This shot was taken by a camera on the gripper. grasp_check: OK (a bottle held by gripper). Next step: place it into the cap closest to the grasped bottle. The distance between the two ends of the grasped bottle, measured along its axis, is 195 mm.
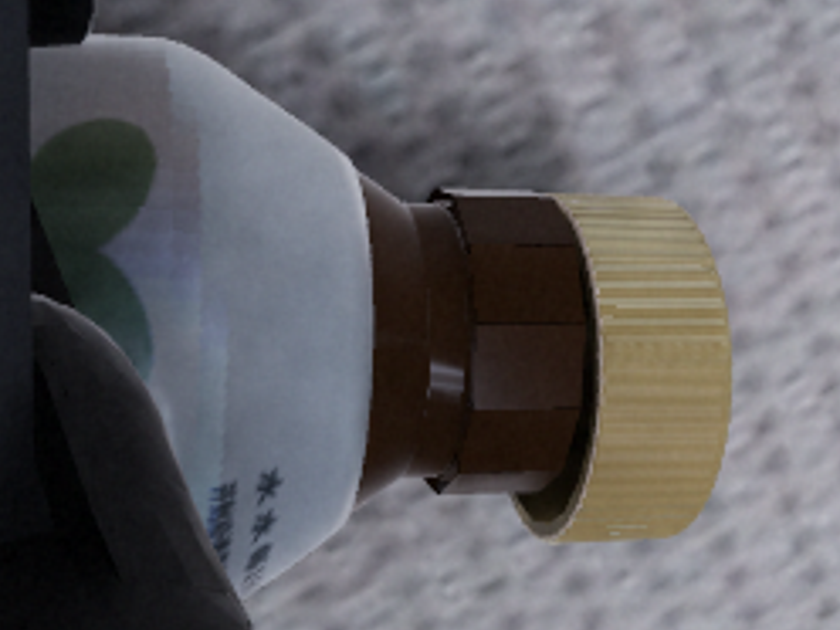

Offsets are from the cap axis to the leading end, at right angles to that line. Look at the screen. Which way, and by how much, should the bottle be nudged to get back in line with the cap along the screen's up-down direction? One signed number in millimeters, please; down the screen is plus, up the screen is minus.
+2.9 mm

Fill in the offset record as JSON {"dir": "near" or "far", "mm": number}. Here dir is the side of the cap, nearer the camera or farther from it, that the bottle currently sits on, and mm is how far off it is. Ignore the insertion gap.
{"dir": "near", "mm": 2.0}
